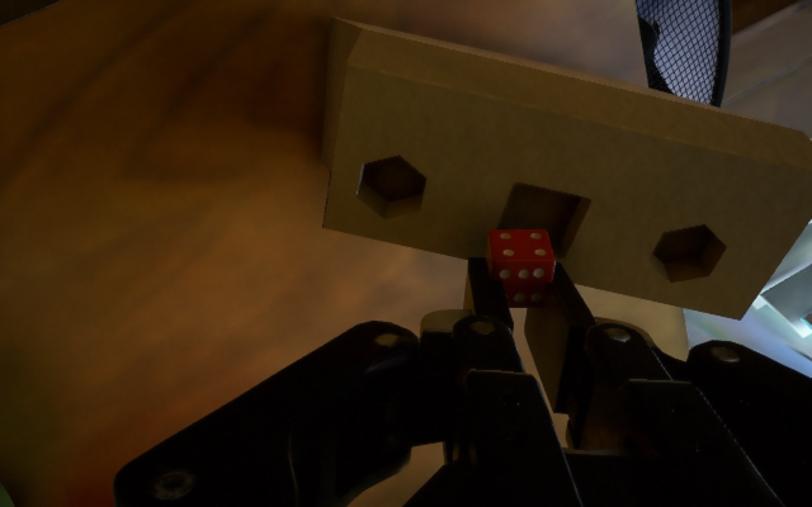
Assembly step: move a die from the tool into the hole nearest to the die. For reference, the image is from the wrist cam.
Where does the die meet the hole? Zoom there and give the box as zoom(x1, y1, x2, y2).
zoom(400, 100, 630, 330)
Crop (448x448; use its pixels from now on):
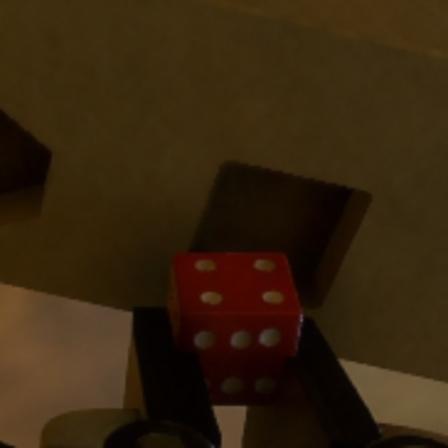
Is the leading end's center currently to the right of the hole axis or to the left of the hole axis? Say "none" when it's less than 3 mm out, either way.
Left
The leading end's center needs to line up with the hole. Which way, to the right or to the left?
Right
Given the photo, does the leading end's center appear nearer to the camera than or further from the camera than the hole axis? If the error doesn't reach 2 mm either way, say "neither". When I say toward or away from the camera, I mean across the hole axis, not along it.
Further
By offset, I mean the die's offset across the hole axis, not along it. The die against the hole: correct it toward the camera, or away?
toward the camera
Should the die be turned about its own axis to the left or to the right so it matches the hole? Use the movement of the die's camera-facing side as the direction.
Right
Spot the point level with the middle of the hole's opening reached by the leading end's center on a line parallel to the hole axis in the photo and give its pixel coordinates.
(221, 262)
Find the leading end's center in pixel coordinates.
(222, 297)
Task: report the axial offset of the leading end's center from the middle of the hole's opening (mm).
8.1 mm
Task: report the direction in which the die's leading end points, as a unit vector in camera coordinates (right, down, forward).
[0.00, -0.54, 0.84]
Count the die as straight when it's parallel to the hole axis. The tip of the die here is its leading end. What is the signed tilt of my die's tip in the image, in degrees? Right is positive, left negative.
-6°
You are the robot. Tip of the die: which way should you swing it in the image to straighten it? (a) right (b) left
a
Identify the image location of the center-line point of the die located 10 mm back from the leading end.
(234, 340)
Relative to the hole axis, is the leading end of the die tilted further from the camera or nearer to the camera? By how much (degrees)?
Further, 2 degrees
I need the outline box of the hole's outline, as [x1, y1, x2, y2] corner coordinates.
[177, 157, 374, 312]
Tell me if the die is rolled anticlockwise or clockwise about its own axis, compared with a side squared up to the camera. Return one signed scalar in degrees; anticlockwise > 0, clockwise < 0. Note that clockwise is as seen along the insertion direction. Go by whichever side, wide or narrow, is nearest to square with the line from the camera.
-17
